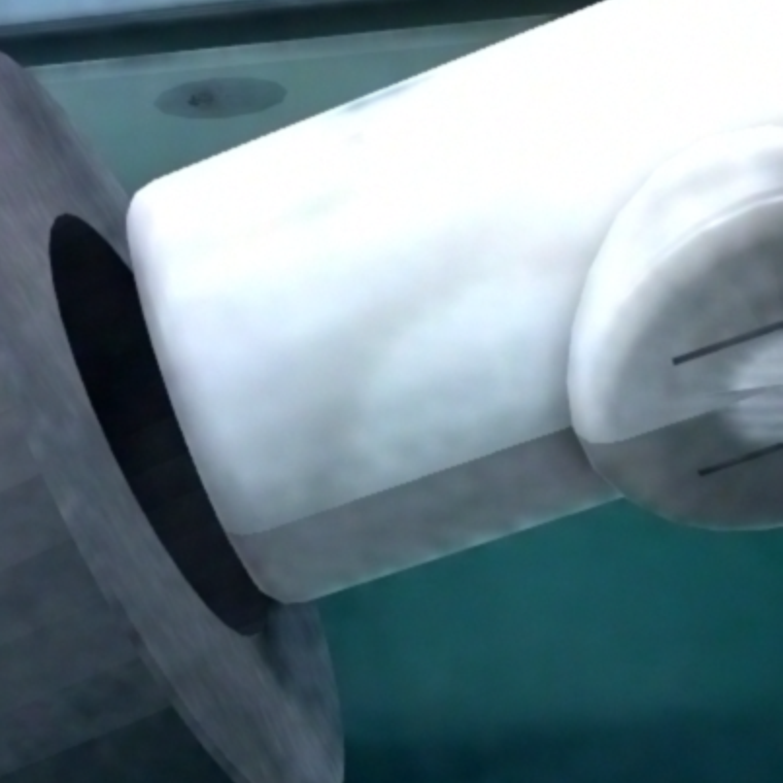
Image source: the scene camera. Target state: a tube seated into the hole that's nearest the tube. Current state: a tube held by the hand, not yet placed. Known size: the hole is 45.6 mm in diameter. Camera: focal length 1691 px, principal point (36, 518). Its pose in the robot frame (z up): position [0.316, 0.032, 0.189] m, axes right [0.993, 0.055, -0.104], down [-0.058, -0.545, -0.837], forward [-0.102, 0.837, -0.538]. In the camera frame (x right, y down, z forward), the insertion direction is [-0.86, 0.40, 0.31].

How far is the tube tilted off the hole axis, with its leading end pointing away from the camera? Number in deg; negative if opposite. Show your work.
If it were straight, the tube would be seen about 78° from end-on
It's seen about 83° from end-on
Its tail end leans 83 - 78 = 5° farther from the camera, so its leading end points closer to the camera
Answer: -5

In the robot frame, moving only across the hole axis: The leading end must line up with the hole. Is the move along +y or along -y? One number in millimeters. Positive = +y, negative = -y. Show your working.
Move down in the image ≈ 0.4 mm, along [0.37, -0.45, -0.81]
Move farther from the camera ≈ -5.8 mm, along [0.19, 0.89, -0.41]
y: 0.4 × -0.45 + -5.8 × 0.89 = -5.3 mm
Answer: -5.3

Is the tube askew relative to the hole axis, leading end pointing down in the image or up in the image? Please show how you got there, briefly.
Leading end at (197, 403)
50 mm back along its center line: (691, 223)
If it were straight, that would be at (679, 177)
The difference has a component of 47.6 px down in the image
At about 10.65 px/mm, that's 47.6 / 10.65 = 4.5 mm
Its tail end leans asin(4.5 / 50) = 5° that way, so its leading end points up in the image
Answer: Up

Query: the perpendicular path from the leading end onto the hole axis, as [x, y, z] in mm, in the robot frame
[-0.9, -5.3, 2.1]

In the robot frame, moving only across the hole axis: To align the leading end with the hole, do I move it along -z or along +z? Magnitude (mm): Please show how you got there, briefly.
Move down in the image ≈ 0.4 mm, along [0.37, -0.45, -0.81]
Move farther from the camera ≈ -5.8 mm, along [0.19, 0.89, -0.41]
z: 0.4 × -0.81 + -5.8 × -0.41 = 2.1 mm
Answer: +z, 2.1 mm

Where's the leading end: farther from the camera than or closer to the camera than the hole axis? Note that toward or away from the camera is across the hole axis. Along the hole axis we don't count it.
Farther

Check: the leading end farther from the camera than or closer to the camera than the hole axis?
Farther

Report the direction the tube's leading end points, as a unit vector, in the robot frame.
[-0.95, -0.04, -0.30]
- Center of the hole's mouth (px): (164, 423)
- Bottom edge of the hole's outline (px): (262, 631)
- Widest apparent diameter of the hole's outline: 464 px
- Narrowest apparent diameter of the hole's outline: 106 px
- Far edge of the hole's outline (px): (206, 403)
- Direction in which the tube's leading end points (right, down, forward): [-0.92, 0.33, 0.23]
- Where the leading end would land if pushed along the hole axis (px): (174, 414)
